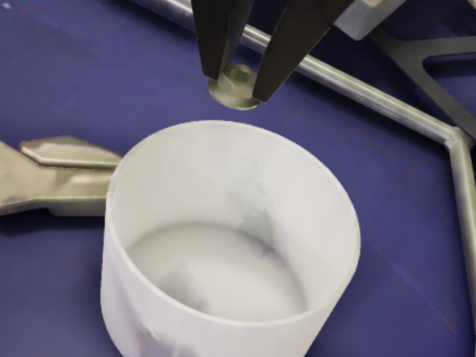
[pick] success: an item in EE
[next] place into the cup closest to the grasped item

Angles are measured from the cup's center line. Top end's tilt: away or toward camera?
away

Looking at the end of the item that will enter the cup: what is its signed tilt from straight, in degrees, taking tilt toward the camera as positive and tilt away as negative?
6.7°

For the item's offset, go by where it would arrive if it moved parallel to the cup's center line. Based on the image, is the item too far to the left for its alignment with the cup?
Yes

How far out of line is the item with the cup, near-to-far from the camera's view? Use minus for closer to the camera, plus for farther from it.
+16.7 mm
